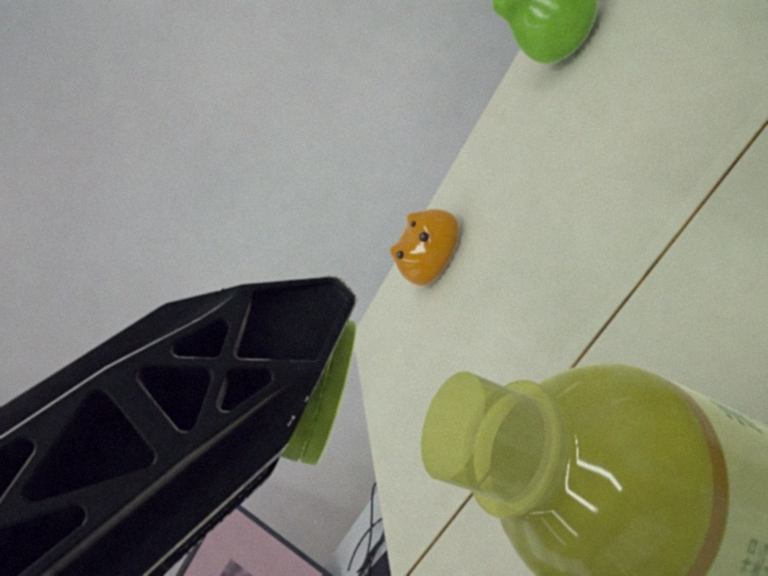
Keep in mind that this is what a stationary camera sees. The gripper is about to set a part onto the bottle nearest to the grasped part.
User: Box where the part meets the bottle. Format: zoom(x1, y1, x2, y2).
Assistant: zoom(200, 256, 520, 576)
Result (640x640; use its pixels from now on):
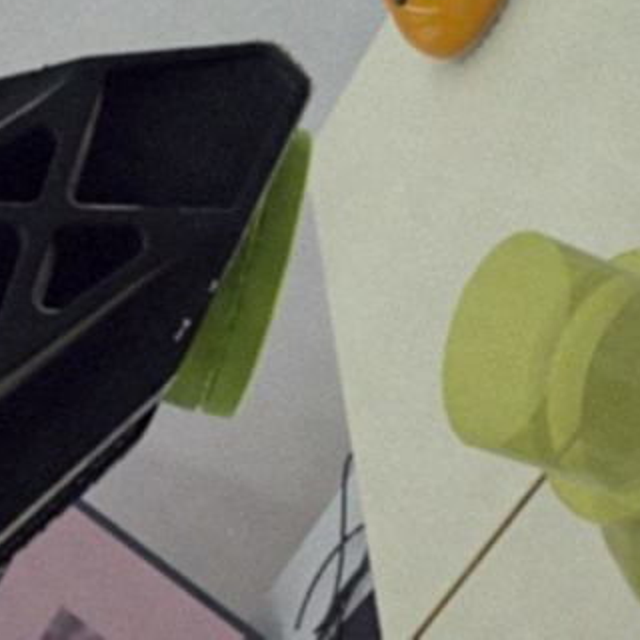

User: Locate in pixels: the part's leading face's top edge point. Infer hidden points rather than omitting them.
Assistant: [311, 131]

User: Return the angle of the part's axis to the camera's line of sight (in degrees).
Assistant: 85

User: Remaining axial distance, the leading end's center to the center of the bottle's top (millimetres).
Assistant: 27 mm

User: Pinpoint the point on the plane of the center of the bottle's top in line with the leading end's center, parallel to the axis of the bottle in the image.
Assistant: [495, 350]

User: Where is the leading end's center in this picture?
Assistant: [272, 270]

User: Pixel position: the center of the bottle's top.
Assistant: [500, 335]

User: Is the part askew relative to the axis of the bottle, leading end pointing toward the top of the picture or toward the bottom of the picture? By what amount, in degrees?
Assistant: 4 deg up

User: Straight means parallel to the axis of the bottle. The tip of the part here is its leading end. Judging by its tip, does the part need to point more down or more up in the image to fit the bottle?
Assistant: down

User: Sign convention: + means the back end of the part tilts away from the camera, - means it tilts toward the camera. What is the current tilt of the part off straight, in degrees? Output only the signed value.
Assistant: +12

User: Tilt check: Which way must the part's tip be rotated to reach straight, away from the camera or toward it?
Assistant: The tip must be rotated 12° away from the camera.

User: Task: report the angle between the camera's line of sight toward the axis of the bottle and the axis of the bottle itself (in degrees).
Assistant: 60
